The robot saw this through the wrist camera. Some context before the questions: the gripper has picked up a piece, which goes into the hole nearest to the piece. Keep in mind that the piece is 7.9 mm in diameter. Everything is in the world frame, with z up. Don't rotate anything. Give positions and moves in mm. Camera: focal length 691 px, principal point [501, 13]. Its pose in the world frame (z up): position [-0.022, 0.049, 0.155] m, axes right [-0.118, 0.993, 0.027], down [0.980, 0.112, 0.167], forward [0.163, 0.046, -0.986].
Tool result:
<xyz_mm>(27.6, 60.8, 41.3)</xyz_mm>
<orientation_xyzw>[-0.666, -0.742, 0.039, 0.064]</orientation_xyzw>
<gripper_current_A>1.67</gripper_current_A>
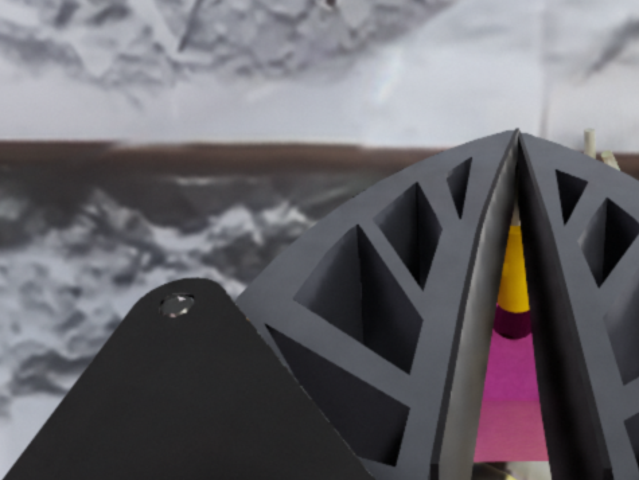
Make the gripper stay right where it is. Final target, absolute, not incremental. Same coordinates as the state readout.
(27.6, 60.8, 41.3)
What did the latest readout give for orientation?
[-0.666, -0.742, 0.039, 0.064]
